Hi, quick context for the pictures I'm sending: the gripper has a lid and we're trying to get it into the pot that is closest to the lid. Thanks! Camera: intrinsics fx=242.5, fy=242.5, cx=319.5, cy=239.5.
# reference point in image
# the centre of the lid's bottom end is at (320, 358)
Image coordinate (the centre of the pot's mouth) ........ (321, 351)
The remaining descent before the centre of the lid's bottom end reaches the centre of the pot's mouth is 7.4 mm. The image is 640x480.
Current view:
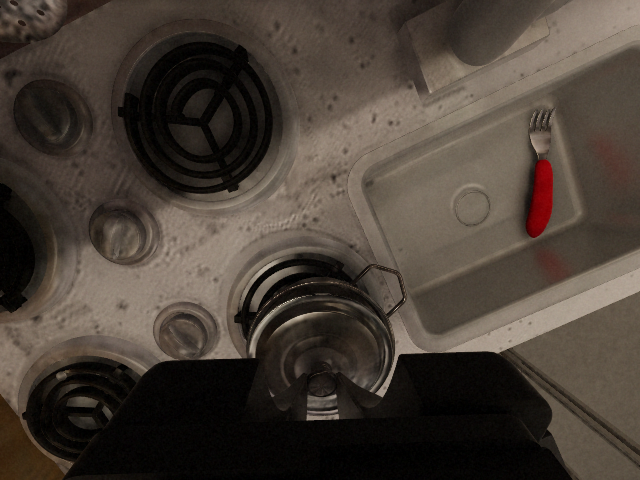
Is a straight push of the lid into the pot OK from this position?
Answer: Not yet. Swing the lid's rear end 5 deg toward the viewer, pivoting on its leading end. Then push it straight in.
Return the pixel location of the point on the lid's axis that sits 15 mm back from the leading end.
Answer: (321, 376)
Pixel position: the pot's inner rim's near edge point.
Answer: (318, 283)
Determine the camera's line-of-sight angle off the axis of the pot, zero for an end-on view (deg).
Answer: 34
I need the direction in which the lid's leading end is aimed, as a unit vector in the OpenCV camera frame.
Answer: [-0.02, -0.25, 0.97]
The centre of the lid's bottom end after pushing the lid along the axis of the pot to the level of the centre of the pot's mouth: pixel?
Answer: (320, 350)
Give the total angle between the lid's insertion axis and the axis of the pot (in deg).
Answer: 5
